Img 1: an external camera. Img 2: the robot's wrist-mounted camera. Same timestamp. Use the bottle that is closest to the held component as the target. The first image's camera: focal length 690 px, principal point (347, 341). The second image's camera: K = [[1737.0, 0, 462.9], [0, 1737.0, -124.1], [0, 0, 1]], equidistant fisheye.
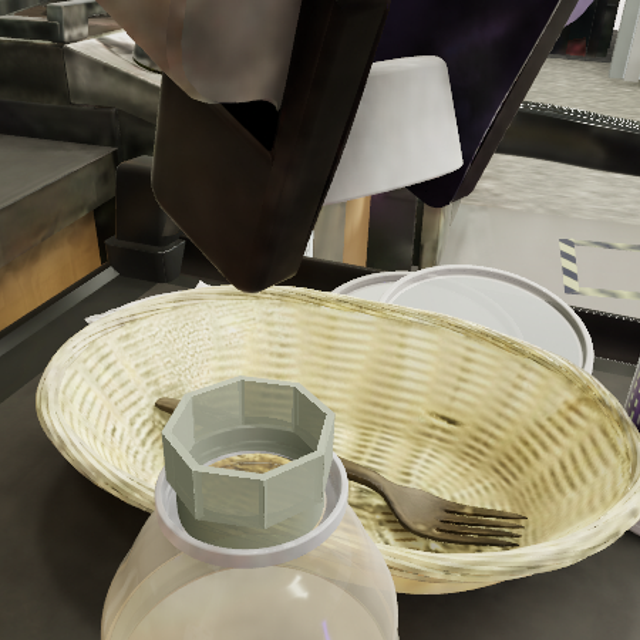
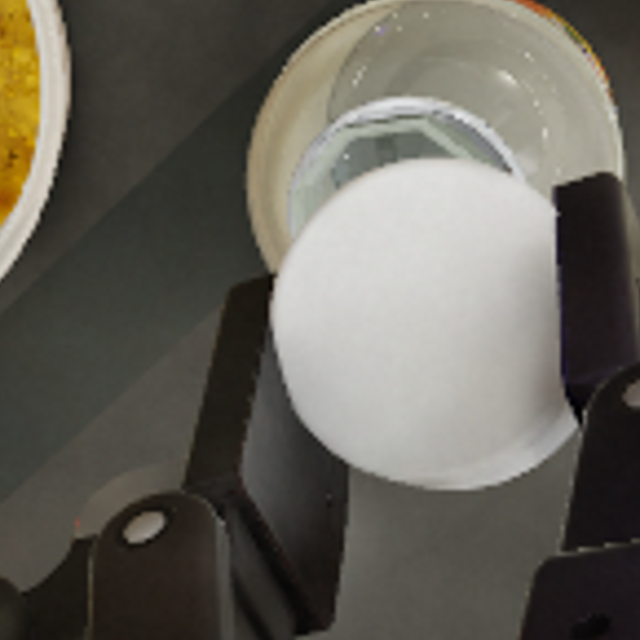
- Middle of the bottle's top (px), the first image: (250, 421)
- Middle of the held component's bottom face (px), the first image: (338, 190)
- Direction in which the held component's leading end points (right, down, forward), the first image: [0.20, 0.94, 0.29]
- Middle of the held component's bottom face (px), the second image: (453, 333)
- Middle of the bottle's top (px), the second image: (394, 224)
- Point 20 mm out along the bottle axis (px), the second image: (373, 247)
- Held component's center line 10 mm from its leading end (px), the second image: (434, 321)
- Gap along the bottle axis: 40 mm
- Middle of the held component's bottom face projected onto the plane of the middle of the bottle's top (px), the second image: (482, 271)
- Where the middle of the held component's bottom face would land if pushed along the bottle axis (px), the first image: (328, 424)
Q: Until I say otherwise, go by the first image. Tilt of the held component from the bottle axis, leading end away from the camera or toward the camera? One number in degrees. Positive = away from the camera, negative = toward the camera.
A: -15.0
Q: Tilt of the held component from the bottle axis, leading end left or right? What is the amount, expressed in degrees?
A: Right, 13.4°
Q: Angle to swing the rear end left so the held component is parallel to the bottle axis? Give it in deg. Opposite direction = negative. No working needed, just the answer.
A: -13.4
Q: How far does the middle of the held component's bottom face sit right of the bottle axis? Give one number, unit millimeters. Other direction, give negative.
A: 13
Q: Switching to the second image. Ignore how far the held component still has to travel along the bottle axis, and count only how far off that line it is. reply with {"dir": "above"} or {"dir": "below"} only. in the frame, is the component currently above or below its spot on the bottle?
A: {"dir": "below"}
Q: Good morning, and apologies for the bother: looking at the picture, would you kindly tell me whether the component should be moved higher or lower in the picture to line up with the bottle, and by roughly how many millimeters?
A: Higher, by 6 mm
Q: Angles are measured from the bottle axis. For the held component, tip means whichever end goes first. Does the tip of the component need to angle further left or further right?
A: Further left
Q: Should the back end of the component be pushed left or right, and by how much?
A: Right, 6.0°
